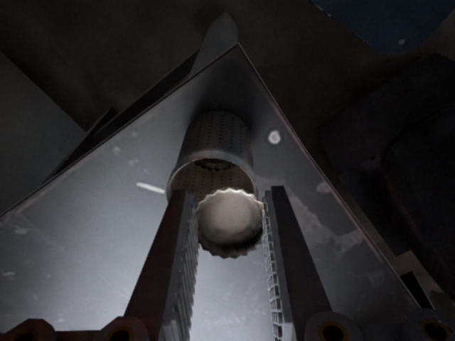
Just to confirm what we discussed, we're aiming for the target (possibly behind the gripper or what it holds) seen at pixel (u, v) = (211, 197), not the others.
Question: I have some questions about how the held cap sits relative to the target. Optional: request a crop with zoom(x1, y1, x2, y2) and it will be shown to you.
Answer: zoom(110, 50, 370, 310)
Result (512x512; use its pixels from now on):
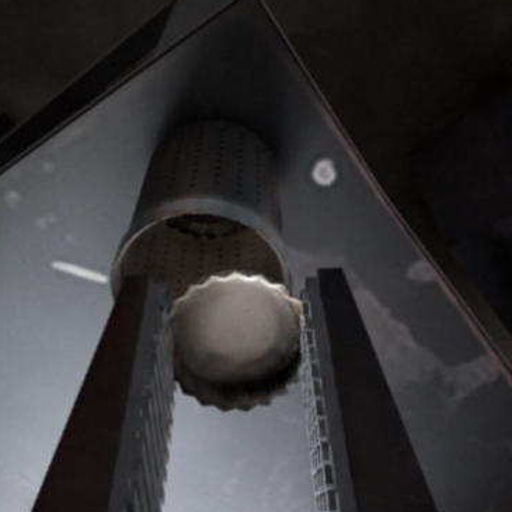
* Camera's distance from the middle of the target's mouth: 14.8 cm
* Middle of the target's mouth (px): [200, 290]
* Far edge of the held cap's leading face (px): [231, 385]
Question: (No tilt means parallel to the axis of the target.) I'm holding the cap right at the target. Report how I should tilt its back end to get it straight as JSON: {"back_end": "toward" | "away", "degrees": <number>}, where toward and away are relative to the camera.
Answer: {"back_end": "away", "degrees": 8}
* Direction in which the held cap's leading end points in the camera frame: [0.02, -0.38, 0.93]
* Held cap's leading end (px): [236, 328]
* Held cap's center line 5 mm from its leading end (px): [236, 342]
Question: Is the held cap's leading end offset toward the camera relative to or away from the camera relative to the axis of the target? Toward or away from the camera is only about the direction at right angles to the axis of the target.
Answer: Toward
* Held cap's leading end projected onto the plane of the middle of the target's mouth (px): [237, 285]
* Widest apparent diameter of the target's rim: 177 px
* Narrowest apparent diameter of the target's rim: 144 px
